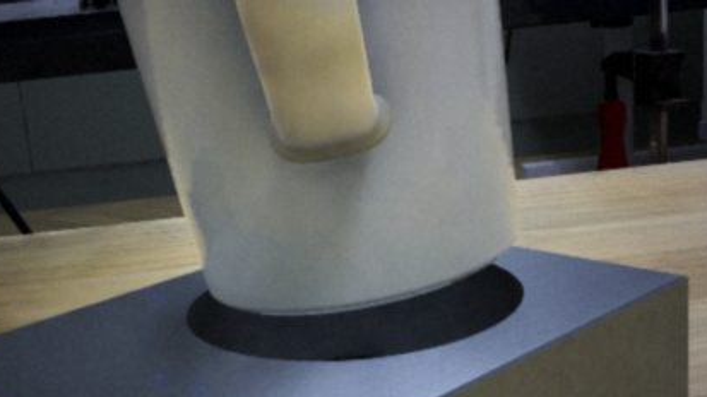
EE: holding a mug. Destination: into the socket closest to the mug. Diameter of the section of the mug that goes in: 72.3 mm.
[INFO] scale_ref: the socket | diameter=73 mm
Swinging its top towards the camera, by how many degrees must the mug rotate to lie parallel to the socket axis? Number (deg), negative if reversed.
1
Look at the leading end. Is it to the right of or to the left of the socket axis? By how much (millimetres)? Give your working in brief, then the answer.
Leading end at [363, 261], socket at [353, 297]
Gap along the axis ≈ 6.9 mm
Pushed straight in, it lands at [365, 291]
Its miss has a component of 13.2 px to the right
Scale that way ≈ 4.57 px/mm
Offset = 13.2 / 4.57 = 2.9 mm
Answer: right, 2.9 mm
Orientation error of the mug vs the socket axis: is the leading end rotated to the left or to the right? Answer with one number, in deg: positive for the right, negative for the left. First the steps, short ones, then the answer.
Leading end at [363, 261]
50 mm back along its center line: [317, 34]
If it were straight, that would be at [344, 30]
The difference has a component of 27.2 px to the left
At about 4.84 px/mm, that's 27.2 / 4.84 = 5.6 mm
Its top leans asin(5.6 / 50) = 6° that way, so its leading end points to the right
Answer: 6
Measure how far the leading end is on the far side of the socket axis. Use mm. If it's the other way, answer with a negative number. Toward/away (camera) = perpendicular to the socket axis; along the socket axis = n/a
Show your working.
Leading end at [363, 261], socket at [353, 297]
Gap along the axis ≈ 6.9 mm
Pushed straight in, it lands at [365, 291]
Its miss has a component of 5.0 px further from the camera
Scale that way ≈ 1.43 px/mm
Offset = 5.0 / 1.43 = 3.5 mm
Answer: 3.5
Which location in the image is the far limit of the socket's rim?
[350, 251]
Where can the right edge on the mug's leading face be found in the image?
[517, 231]
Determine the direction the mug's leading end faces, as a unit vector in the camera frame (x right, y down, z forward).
[0.20, 0.95, 0.25]
